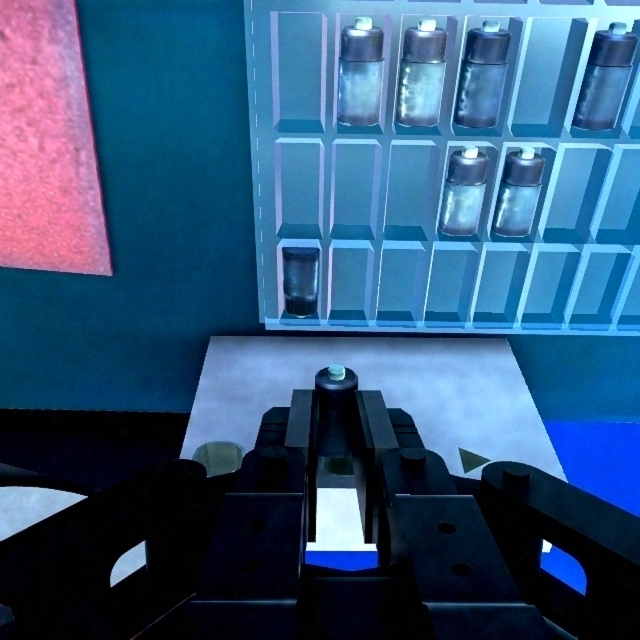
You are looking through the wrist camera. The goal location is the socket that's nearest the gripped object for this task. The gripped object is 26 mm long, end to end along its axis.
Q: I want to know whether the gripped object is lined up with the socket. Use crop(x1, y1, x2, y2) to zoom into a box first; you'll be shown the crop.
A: crop(260, 330, 440, 510)
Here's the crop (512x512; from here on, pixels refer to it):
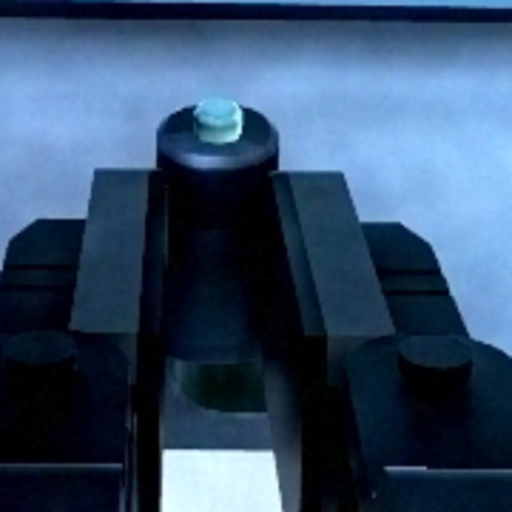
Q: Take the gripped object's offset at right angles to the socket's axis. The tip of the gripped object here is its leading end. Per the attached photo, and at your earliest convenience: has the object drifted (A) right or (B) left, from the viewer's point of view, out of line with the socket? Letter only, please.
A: B
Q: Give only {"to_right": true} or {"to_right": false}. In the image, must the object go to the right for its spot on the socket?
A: {"to_right": true}
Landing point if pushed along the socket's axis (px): [211, 378]
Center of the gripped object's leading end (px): [213, 332]
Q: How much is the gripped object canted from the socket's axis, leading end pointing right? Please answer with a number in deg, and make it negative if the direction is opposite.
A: 0
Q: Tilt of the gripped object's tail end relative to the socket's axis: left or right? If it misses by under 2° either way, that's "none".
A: none
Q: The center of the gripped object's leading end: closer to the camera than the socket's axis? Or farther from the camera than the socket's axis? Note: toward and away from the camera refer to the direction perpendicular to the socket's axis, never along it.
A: Closer
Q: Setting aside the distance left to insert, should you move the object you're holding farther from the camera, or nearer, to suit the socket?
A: Farther
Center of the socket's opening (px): [242, 367]
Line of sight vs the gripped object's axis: 49°
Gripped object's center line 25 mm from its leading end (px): [218, 121]
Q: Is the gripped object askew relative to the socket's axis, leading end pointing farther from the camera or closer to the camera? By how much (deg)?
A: Closer, 6°
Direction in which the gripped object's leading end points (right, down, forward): [-0.01, 0.87, 0.49]
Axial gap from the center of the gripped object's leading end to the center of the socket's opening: 7 mm
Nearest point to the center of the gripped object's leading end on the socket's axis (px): [244, 321]
